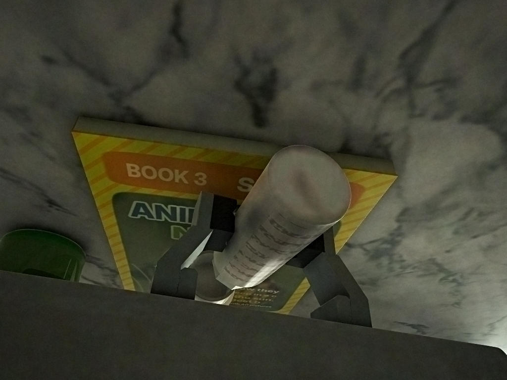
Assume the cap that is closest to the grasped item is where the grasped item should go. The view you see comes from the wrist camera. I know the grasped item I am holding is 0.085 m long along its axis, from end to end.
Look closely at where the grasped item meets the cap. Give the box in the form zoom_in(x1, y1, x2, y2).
zoom_in(180, 140, 400, 360)
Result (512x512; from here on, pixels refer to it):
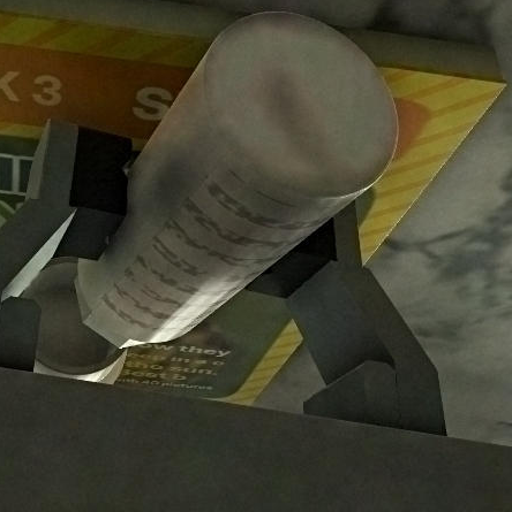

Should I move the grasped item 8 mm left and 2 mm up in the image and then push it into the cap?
No. Swing the grasped item's tail end 7° up in the image, pivoting on its leading end. Then make that move, and slide it straight in.
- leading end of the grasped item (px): (127, 293)
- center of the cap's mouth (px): (74, 313)
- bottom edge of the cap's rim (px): (70, 367)
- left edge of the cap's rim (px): (19, 304)
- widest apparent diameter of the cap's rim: 111 px
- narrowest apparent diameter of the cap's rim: 101 px
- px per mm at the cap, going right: 4.3
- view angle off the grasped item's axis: 24°
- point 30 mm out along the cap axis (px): (111, 253)
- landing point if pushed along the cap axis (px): (105, 324)
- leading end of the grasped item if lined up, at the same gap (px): (94, 281)
